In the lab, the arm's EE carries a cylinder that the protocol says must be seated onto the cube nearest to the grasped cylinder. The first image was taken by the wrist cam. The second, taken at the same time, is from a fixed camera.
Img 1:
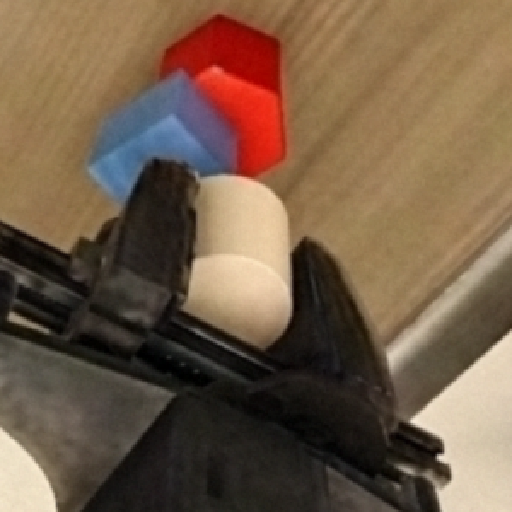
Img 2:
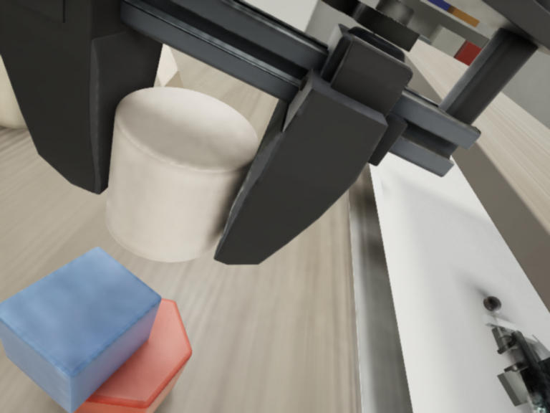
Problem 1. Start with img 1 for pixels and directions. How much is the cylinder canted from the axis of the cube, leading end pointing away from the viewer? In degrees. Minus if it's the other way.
-1
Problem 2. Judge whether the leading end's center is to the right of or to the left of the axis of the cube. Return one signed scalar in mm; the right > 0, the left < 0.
17.8
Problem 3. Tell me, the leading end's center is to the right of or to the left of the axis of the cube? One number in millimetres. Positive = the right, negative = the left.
17.8
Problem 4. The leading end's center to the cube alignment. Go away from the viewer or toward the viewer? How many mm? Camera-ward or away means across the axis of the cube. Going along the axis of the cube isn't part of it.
8.0 mm away
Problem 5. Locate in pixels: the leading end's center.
(225, 225)
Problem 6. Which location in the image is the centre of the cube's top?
(160, 178)
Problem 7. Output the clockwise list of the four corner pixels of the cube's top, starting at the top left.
(83, 170), (173, 112), (237, 187), (148, 239)
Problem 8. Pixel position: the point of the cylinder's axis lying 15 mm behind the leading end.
(222, 266)
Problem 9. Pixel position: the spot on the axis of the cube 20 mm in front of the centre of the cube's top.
(151, 222)
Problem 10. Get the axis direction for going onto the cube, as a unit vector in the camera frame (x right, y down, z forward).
[0.07, -0.49, 0.87]
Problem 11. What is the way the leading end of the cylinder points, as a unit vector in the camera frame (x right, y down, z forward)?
[0.07, -0.51, 0.86]
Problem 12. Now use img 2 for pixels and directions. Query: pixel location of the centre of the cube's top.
(85, 301)
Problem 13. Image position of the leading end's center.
(168, 216)
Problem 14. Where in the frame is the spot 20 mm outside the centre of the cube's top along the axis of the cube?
(87, 259)
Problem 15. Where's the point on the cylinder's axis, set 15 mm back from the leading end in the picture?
(180, 174)
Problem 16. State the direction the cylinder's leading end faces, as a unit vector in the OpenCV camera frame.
[-0.39, 0.68, 0.62]
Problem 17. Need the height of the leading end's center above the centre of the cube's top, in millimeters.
28.5
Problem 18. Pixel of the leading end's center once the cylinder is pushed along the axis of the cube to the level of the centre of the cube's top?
(153, 276)
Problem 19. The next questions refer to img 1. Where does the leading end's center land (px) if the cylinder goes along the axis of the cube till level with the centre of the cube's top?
(229, 162)
